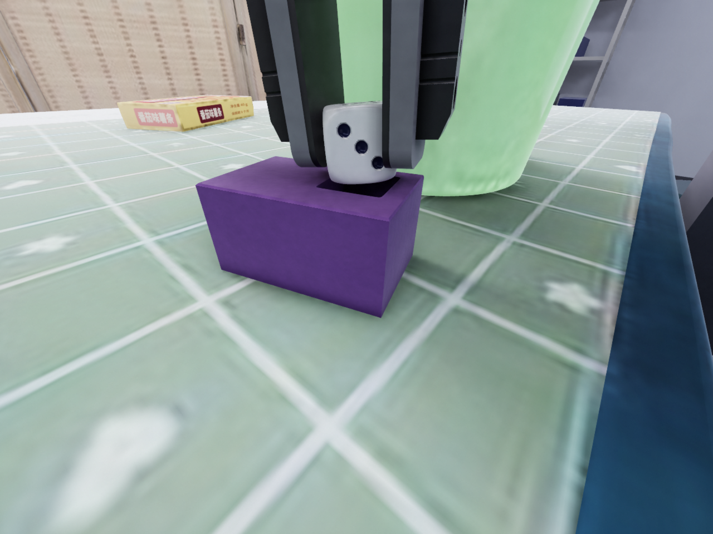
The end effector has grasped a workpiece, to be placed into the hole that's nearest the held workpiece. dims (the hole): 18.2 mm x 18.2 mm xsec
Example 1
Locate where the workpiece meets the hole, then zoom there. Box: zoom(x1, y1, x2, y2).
zoom(290, 80, 440, 230)
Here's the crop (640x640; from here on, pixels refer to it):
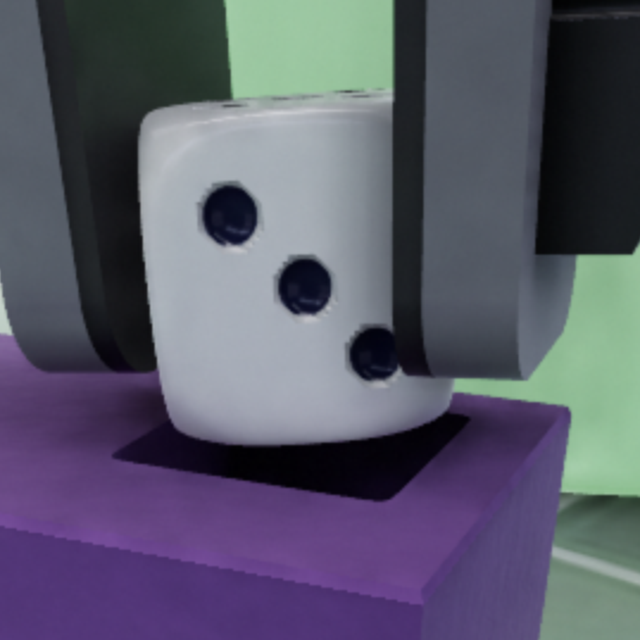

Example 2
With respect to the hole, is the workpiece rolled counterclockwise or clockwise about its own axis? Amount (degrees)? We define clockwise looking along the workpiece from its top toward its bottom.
24 deg counterclockwise

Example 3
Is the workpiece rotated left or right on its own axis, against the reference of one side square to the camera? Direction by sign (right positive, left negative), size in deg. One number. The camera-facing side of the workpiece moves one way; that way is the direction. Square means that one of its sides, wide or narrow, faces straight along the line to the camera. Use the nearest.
+1

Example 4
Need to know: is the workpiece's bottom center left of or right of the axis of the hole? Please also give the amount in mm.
0.6 mm right

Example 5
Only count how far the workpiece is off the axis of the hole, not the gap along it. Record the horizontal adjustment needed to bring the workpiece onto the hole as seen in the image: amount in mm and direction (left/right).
0.6 mm left

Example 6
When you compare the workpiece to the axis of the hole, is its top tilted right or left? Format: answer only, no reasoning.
Left

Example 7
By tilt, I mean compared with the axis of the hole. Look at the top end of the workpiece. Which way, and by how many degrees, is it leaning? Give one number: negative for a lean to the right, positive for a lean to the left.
+5°

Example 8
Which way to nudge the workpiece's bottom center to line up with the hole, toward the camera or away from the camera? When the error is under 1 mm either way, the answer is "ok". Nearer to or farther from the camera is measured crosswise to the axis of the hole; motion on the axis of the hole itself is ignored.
Toward

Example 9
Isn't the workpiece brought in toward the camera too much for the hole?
No

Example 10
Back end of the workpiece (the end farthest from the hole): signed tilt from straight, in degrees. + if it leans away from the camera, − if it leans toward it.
2°

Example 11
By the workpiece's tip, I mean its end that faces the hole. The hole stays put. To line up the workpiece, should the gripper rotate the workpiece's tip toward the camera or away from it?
Rotate the tip 2° away from the camera.

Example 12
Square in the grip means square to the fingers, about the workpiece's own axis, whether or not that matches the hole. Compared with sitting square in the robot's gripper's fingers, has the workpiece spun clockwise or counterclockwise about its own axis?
Counterclockwise
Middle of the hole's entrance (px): (299, 436)
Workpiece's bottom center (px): (309, 410)
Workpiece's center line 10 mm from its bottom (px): (300, 241)
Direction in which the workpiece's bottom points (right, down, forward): [0.06, 0.85, 0.53]
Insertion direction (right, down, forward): [-0.01, 0.83, 0.56]
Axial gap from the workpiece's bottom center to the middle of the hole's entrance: 1.2 mm
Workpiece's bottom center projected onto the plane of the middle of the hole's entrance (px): (308, 429)
